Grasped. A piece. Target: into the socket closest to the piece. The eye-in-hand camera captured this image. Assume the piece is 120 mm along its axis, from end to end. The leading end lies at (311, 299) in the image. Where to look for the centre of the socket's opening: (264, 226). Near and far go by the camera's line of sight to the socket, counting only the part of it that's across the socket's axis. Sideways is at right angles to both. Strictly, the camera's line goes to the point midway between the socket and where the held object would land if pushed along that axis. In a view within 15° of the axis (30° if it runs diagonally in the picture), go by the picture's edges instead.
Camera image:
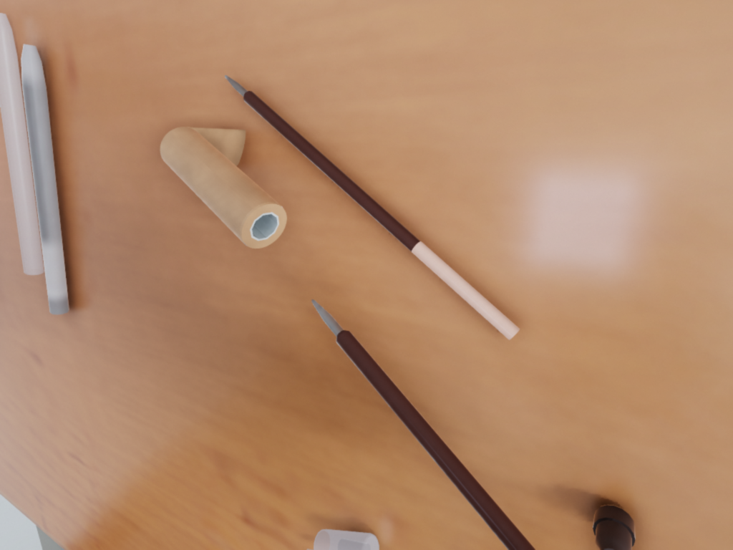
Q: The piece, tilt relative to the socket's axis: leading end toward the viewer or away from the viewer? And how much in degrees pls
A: 9° toward

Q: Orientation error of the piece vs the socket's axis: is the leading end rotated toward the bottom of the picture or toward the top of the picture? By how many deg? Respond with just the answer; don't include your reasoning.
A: 5° up

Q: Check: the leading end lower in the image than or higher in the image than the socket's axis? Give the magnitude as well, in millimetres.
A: 4.6 mm lower

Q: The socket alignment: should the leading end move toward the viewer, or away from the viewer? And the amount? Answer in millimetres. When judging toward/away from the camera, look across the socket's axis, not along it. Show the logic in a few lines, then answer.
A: Leading end at (311, 299), socket at (264, 226)
Gap along the axis ≈ 20.6 mm
Pushed straight in, it lands at (263, 251)
Its miss has a component of 17.0 px away from the viewer
Scale that way ≈ 2.69 px/mm
Offset = 17.0 / 2.69 = 6.3 mm
So: 6.3 mm toward
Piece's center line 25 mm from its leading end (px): (380, 381)
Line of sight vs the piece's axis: 67°
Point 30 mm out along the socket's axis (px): (342, 300)
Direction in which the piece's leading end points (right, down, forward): [-0.64, -0.69, 0.35]
